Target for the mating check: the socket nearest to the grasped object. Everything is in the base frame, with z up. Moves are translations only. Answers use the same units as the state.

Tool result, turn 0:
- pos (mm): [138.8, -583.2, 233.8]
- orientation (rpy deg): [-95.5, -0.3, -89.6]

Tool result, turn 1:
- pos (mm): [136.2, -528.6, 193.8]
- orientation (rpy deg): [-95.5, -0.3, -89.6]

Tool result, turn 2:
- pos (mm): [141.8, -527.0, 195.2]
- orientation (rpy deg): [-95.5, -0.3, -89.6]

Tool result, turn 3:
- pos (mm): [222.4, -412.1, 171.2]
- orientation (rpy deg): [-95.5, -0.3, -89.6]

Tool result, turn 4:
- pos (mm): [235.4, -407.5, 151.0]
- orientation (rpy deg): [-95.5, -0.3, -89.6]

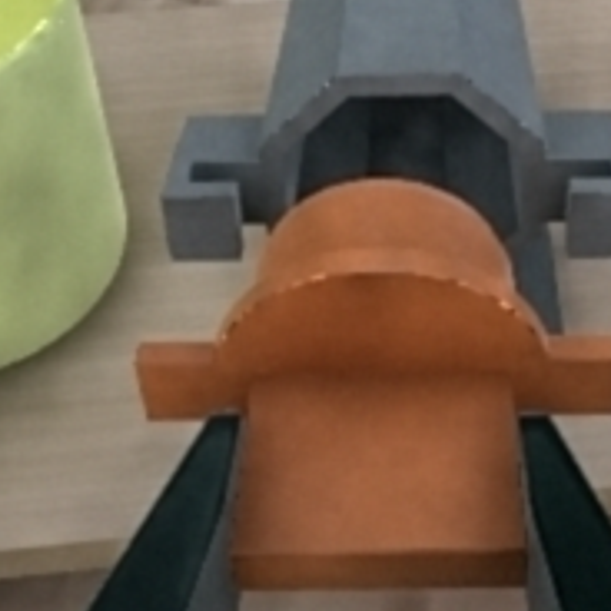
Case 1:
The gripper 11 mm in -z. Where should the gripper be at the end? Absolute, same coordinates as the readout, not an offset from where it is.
[235.4, -407.5, 140.0]
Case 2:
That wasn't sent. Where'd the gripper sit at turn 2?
[141.8, -527.0, 195.2]
